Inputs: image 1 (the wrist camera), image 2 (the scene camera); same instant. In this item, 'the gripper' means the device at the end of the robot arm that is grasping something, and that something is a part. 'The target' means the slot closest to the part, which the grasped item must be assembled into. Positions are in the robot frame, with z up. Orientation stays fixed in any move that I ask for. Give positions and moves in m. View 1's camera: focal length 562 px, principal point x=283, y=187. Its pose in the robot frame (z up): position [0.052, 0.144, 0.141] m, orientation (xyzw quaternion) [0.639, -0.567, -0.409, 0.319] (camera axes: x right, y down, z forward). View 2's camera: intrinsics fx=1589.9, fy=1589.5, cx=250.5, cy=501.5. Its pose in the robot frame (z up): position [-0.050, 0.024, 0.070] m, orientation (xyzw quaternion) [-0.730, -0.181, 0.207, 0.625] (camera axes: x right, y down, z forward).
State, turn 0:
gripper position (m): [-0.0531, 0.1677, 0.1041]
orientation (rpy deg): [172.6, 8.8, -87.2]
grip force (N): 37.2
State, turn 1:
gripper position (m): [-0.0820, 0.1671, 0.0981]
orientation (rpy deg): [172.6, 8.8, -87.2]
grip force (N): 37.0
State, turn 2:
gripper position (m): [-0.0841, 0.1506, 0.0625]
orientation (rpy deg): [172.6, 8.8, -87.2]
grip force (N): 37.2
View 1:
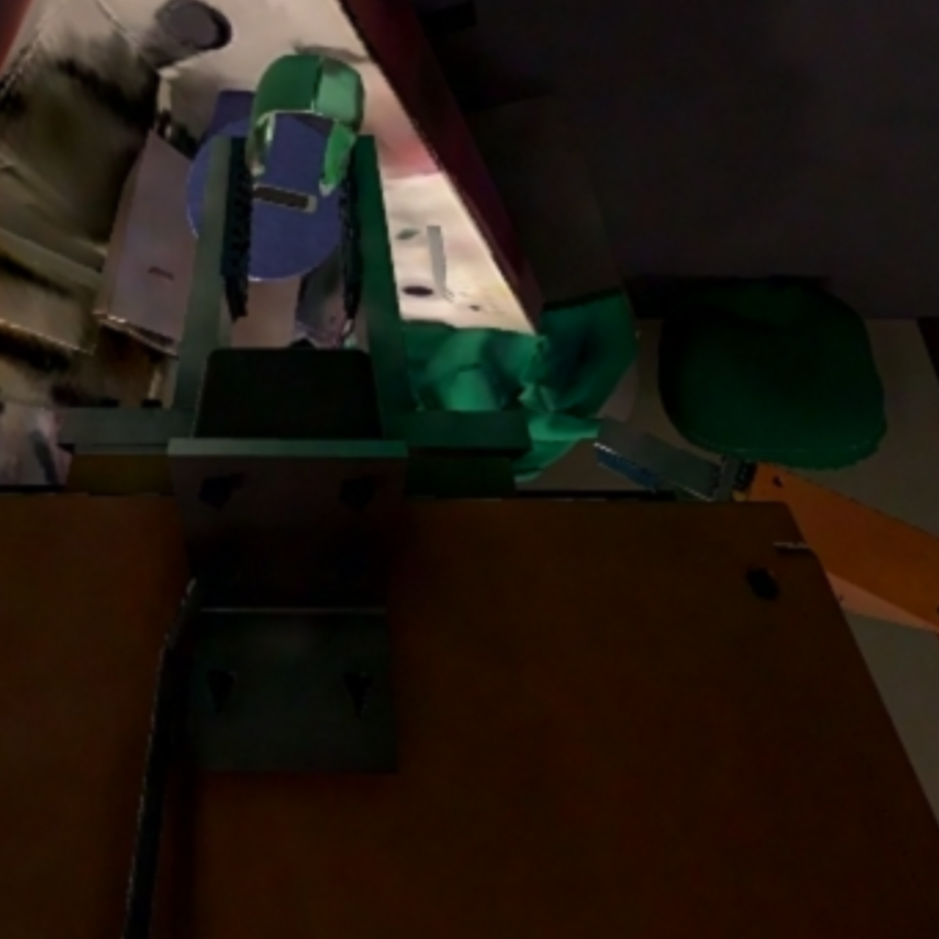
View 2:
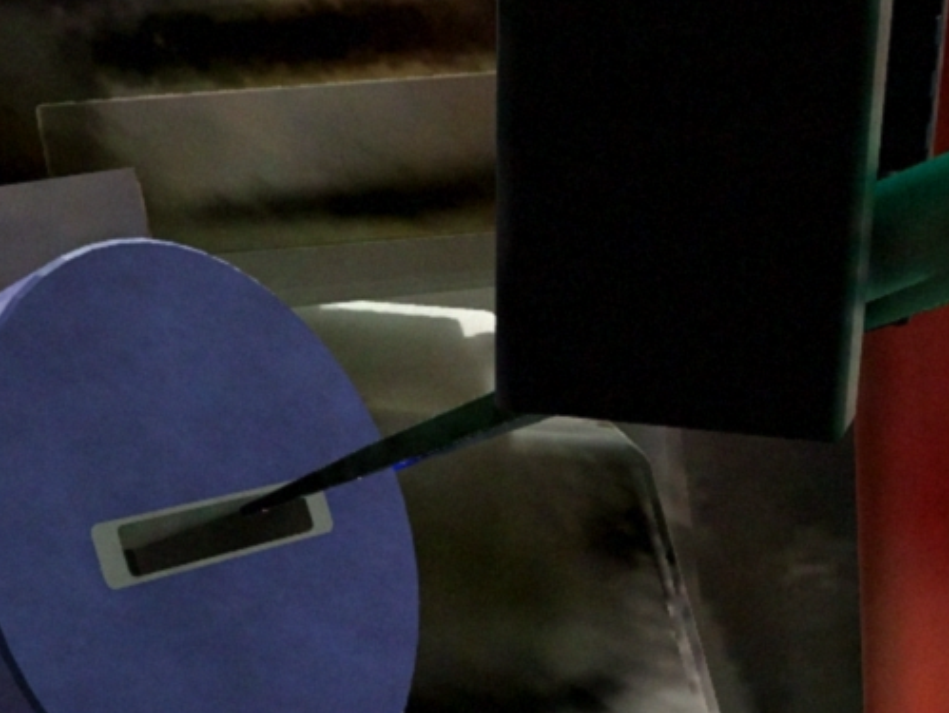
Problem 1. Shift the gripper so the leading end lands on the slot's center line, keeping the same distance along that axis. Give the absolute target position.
[-0.0834, 0.1550, 0.0625]

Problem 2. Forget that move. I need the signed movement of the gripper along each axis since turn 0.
[-0.0310, -0.0171, -0.0416]

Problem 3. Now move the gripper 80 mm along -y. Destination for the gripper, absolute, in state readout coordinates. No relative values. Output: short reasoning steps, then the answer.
Now at [-0.0841, 0.1506, 0.0625]
Move by [0.0000, -0.0800, 0.0000]
x: -0.0841 + 0.0000 = -0.0841
y: 0.1506 - 0.0800 = 0.0706
z: 0.0625 + 0.0000 = 0.0625
Answer: [-0.0841, 0.0706, 0.0625]
